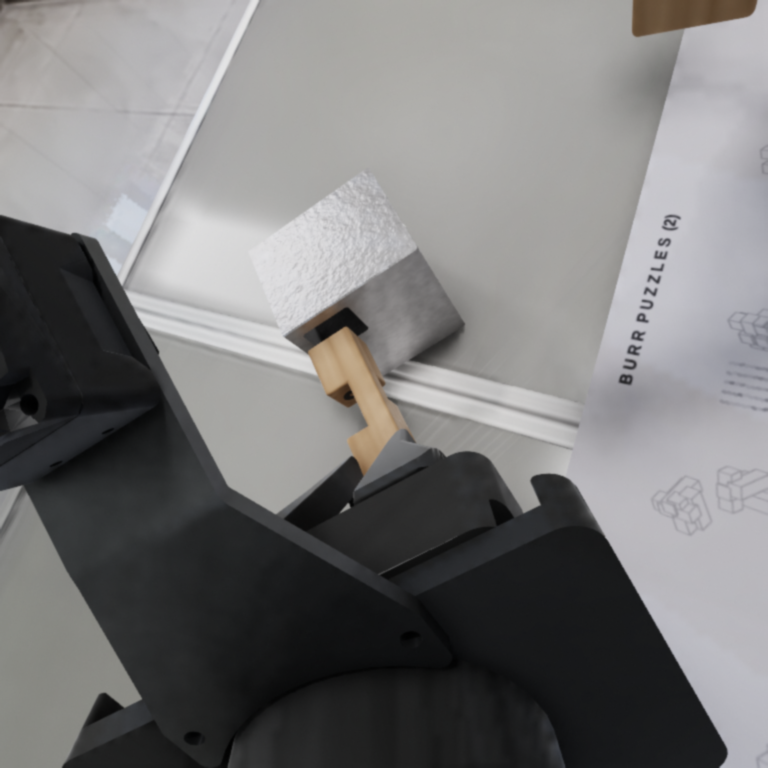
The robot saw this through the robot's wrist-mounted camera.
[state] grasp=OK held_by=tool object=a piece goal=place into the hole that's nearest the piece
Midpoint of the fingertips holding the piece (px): (385, 457)
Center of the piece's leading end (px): (336, 346)
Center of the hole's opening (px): (336, 332)
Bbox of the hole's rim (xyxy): [302, 306, 369, 355]
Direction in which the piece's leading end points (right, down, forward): [-0.40, -0.80, 0.45]
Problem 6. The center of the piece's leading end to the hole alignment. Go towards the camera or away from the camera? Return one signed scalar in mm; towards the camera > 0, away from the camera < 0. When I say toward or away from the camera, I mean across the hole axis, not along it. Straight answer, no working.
4.0
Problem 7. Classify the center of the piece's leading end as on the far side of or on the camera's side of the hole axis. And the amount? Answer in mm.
Far side, 4.0 mm
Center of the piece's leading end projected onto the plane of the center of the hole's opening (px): (333, 339)
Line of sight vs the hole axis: 56°
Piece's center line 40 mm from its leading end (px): (376, 430)
